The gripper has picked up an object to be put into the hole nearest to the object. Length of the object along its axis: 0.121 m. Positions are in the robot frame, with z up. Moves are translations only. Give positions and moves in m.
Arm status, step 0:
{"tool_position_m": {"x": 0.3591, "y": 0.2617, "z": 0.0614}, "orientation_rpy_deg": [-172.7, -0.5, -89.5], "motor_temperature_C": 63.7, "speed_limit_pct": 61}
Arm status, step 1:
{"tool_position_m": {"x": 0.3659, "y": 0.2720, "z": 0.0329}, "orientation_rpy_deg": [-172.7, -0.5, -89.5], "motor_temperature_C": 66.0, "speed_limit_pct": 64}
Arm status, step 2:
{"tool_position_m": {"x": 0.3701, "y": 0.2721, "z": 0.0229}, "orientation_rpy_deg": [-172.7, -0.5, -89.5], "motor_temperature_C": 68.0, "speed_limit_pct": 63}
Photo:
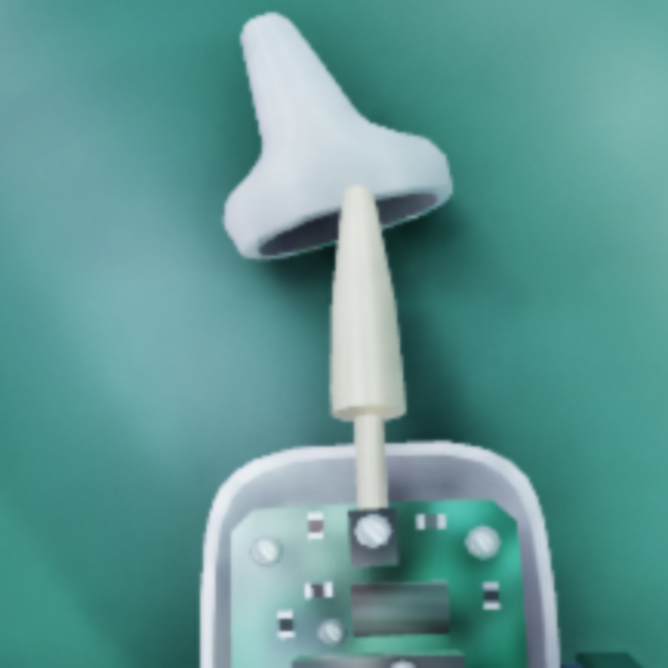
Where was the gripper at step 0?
{"x": 0.3591, "y": 0.2617, "z": 0.0614}
